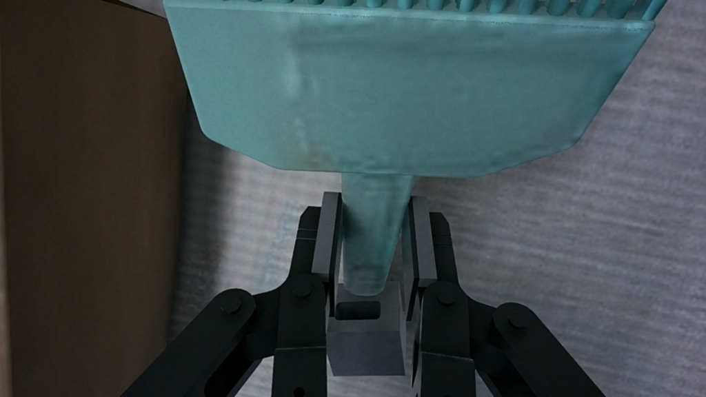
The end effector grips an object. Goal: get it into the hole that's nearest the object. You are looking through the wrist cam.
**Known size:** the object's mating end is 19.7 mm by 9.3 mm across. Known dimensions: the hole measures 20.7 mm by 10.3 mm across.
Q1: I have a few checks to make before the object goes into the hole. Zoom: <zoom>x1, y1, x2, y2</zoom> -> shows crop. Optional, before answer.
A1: <zoom>270, 120, 490, 340</zoom>
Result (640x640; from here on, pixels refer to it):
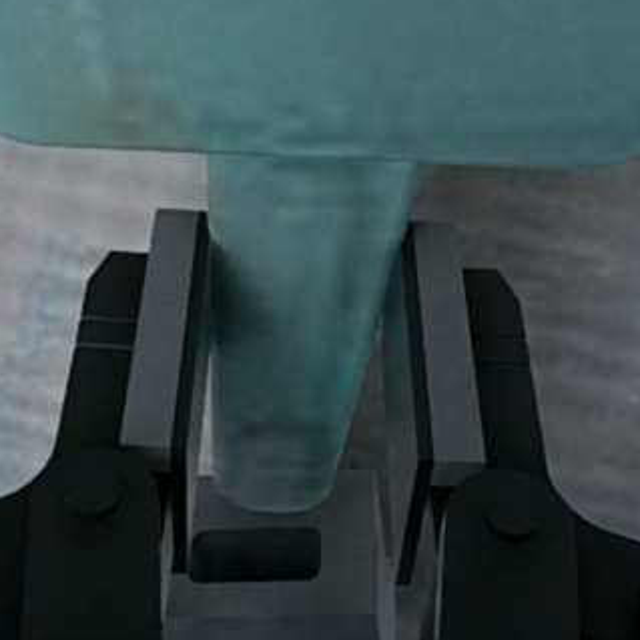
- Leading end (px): (271,489)
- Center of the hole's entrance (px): (254,554)
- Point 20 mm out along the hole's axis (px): (237,469)
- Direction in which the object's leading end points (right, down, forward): [-0.04, 0.64, 0.77]
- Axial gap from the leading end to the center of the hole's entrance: 11.3 mm
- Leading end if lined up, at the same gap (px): (245,507)
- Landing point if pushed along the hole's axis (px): (279,536)

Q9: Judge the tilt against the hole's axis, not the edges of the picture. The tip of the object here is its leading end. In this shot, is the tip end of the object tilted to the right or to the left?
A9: It's tilted to the left.

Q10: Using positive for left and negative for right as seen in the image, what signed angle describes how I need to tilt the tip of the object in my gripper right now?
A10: -8°

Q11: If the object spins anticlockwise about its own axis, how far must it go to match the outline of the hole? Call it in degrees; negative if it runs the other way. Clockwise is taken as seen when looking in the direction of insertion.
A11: -1

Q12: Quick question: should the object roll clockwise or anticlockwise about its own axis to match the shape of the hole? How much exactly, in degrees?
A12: 1° clockwise

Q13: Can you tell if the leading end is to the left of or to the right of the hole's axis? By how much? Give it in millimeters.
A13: 4.4 mm right

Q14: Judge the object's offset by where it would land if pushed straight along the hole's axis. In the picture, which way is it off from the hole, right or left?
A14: right

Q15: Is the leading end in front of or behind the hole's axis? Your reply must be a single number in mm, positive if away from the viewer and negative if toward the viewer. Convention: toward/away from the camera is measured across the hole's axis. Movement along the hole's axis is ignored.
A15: 2.6

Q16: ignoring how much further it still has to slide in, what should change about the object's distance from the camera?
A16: make it closer

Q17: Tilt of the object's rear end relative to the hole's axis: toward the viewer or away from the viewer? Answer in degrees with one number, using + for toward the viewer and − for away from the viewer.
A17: 13

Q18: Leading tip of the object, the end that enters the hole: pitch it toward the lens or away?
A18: Toward the lens
